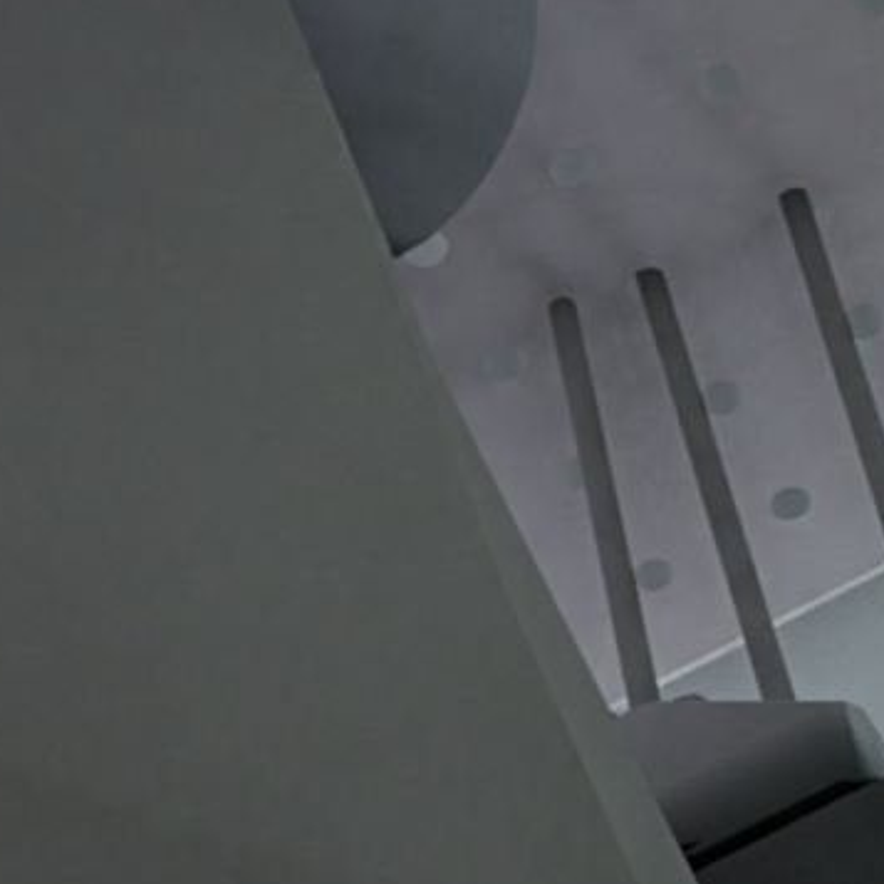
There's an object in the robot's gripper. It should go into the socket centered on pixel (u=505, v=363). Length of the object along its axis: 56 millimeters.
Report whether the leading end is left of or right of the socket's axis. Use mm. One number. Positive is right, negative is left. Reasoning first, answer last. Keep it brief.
Leading end at (561, 303), socket at (505, 363)
Gap along the axis ≈ 0.6 mm
Pushed straight in, it lands at (559, 296)
Its miss has a component of 67.1 px right
Scale that way ≈ 16.75 px/mm
Offset = 67.1 / 16.75 = 4.0 mm
Answer: 4.0
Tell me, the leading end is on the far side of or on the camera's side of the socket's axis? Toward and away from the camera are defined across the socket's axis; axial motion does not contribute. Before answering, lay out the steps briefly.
Leading end at (561, 303), socket at (505, 363)
Gap along the axis ≈ 0.6 mm
Pushed straight in, it lands at (559, 296)
Its miss has a component of 53.6 px towards the camera
Scale that way ≈ 13.76 px/mm
Offset = 53.6 / 13.76 = 3.9 mm
Answer: Camera's side
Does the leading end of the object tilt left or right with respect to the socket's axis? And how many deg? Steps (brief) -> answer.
Leading end at (561, 303)
30 mm back along its center line: (627, 621)
If it were straight, that would be at (633, 621)
The difference has a component of 5.2 px left
At about 18.93 px/mm, that's 5.2 / 18.93 = 0.3 mm
Its rear end leans asin(0.3 / 30) = 1° that way, so its leading end points right
Answer: Right, 1 deg
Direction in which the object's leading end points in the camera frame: [-0.13, -0.64, 0.76]
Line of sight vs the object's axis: 35 deg
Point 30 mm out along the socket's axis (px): (569, 683)
